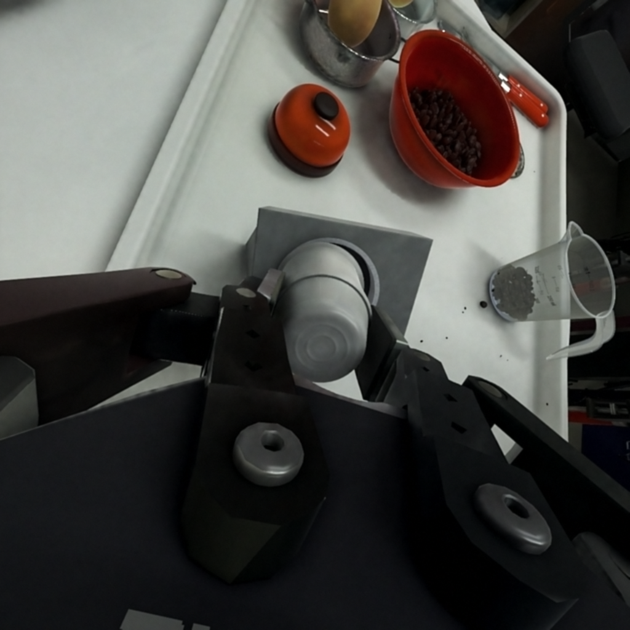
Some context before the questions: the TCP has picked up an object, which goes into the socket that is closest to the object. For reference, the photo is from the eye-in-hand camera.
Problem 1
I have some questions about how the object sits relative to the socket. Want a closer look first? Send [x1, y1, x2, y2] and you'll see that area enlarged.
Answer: [220, 210, 420, 410]
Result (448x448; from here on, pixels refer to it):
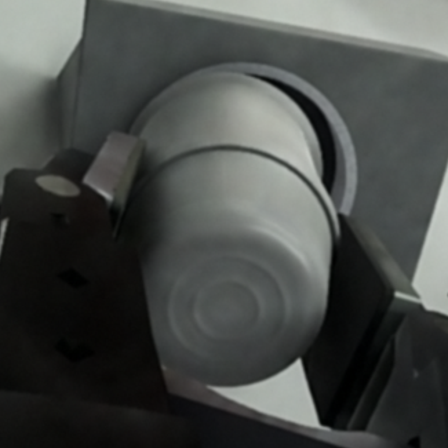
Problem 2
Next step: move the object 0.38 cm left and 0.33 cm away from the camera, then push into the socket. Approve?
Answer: Not yet. That move goes the wrong way. Shift the object 0.38 cm right and 0.33 cm away from the camera. Then slide it straight in.
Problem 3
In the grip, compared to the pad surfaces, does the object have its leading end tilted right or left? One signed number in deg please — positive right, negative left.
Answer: -0.4
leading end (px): (221, 171)
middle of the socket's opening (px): (239, 182)
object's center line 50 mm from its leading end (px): (224, 252)
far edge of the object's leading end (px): (231, 261)
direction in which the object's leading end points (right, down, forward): [0.00, -0.36, 0.93]
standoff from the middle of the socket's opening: 0.09 cm
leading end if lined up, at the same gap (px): (239, 183)
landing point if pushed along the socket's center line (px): (221, 170)
